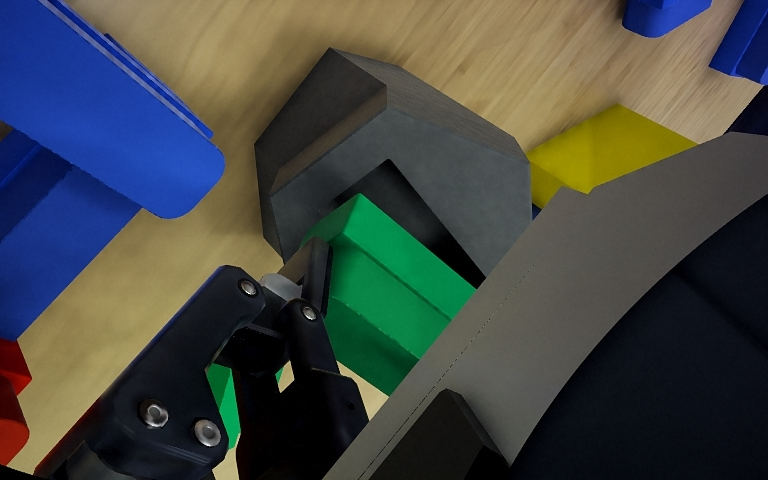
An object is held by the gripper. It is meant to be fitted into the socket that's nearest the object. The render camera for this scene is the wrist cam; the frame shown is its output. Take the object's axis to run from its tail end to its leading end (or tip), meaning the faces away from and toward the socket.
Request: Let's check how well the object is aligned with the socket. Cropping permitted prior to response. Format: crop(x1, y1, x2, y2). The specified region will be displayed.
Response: crop(190, 100, 520, 430)
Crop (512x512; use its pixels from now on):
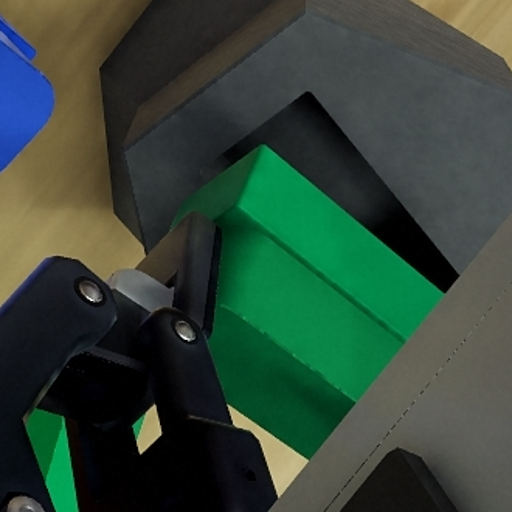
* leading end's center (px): [322, 255]
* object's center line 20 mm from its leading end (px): [300, 321]
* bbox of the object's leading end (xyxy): [181, 142, 462, 348]
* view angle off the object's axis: 50°
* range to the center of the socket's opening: 24.3 cm
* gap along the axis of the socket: 13 mm
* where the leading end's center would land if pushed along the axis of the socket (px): [321, 229]
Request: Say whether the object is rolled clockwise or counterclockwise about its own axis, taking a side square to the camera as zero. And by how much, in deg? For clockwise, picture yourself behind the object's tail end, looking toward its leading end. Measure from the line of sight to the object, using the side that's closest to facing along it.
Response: 30° clockwise
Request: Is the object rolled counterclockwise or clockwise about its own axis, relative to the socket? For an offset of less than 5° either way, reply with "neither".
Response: counterclockwise
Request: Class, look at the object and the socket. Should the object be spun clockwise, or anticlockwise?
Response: clockwise
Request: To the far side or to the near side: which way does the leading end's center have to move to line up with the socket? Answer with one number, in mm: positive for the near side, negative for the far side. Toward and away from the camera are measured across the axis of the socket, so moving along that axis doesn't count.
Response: 0
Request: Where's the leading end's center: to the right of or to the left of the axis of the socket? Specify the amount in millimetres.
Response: 4 mm left
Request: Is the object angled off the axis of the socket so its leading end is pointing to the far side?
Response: no
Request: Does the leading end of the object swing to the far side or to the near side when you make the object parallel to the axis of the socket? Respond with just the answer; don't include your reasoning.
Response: far side
